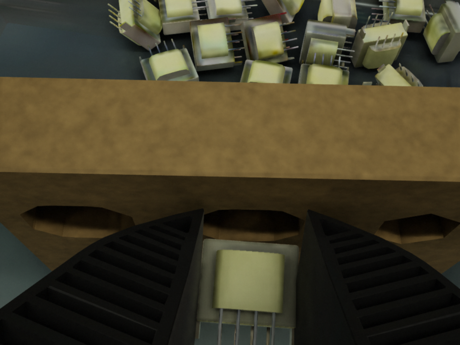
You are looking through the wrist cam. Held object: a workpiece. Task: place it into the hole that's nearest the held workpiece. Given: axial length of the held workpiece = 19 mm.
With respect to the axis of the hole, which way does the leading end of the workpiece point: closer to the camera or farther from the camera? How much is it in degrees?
9.4° closer
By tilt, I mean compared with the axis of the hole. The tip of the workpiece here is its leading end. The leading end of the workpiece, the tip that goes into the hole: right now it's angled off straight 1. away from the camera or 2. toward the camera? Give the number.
2
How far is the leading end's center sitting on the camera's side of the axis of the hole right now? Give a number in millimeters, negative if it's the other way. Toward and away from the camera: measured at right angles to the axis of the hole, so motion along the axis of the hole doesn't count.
-0.2
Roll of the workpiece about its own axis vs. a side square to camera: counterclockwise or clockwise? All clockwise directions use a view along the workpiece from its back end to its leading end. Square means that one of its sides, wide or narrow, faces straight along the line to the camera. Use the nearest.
Clockwise
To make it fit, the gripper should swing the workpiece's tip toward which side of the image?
Left
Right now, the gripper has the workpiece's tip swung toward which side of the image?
Right
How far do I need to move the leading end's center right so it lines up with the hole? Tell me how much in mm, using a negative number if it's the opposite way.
-0.4
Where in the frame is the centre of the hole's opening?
[248, 226]
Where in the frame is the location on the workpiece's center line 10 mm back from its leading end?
[247, 298]
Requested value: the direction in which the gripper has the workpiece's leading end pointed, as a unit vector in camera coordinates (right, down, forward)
[0.07, -0.95, 0.30]
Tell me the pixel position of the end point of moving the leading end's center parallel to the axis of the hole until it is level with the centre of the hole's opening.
[250, 226]
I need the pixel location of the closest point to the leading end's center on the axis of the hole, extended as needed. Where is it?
[248, 243]
